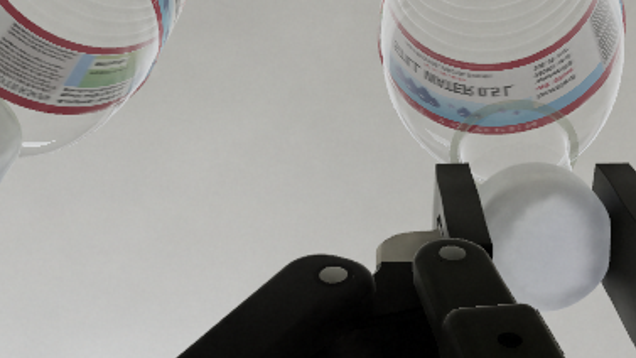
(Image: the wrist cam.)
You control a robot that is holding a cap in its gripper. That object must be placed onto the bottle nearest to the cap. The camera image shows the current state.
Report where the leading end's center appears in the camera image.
[532, 228]
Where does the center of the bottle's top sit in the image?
[518, 184]
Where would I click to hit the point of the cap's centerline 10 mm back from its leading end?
[541, 244]
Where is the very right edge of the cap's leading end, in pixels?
[601, 217]
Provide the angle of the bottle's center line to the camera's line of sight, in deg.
43 degrees
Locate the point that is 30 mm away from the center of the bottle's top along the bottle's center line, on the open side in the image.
[533, 297]
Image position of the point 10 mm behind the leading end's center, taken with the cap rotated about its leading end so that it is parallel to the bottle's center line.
[537, 265]
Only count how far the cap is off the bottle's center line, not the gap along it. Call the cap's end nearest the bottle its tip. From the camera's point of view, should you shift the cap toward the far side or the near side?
The near side
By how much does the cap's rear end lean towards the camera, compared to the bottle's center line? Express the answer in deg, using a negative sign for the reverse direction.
27
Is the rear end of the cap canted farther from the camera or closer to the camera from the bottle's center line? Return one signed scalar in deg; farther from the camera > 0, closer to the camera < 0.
-27
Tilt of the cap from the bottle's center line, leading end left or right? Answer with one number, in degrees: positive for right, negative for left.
-8
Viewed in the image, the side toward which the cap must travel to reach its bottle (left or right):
Left
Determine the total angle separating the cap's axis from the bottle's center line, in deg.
28 degrees
